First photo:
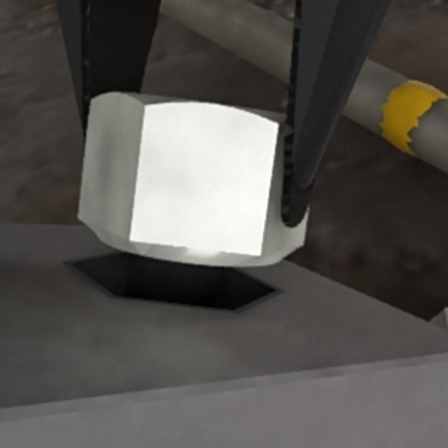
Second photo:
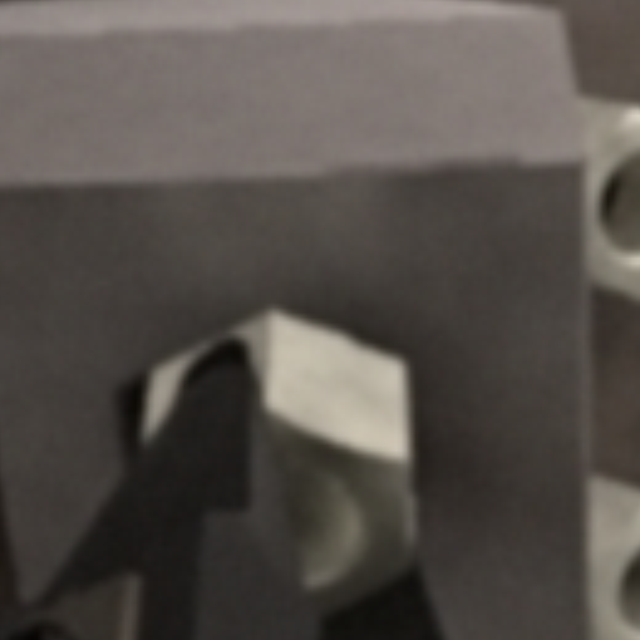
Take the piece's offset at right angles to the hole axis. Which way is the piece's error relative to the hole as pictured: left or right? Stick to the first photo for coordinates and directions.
Right
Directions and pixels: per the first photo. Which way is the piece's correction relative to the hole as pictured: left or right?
Left
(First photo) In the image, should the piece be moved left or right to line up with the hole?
Left
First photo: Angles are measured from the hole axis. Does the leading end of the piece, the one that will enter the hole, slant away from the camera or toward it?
toward
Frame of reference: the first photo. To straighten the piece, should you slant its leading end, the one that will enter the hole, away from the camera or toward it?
away
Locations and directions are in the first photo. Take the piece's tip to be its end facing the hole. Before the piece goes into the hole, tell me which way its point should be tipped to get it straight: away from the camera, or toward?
Away
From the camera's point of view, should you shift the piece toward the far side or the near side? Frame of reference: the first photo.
The far side
